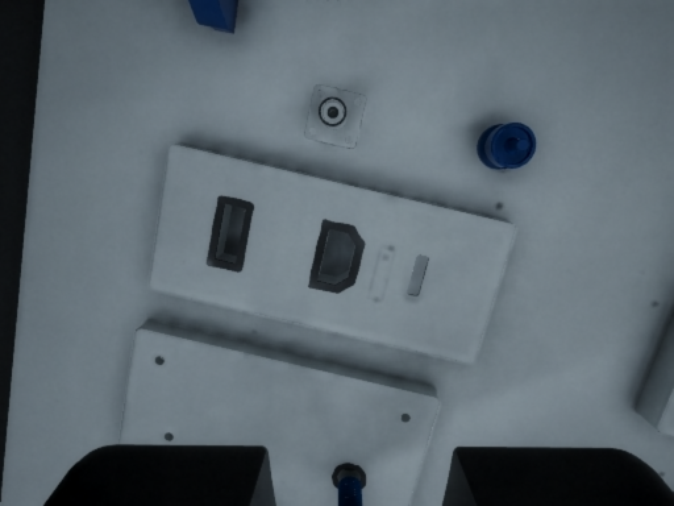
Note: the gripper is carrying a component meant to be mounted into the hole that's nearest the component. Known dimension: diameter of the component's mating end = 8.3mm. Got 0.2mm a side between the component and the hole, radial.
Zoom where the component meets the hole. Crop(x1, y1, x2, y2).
crop(290, 366, 430, 506)
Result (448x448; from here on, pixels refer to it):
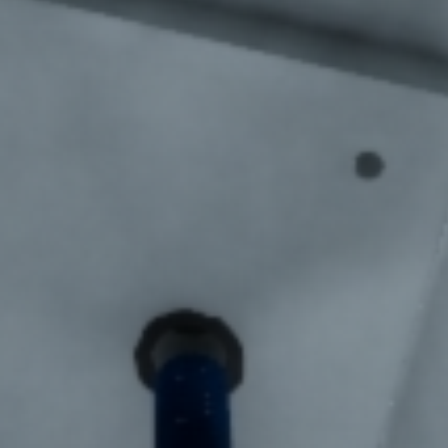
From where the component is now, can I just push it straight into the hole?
Not yet. Shift the component 2.0 mm away from the camera. Then push it straight in.
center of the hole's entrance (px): (189, 359)
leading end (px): (190, 382)
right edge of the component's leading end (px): (228, 383)
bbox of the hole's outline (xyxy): [151, 325, 226, 393]
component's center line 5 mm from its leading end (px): (191, 414)
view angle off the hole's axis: 37.7°
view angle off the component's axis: 37.4°
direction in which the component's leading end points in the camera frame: [0.02, -0.18, 0.98]
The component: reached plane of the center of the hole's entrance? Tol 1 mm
no
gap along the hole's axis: 6.3 mm
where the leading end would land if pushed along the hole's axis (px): (191, 344)
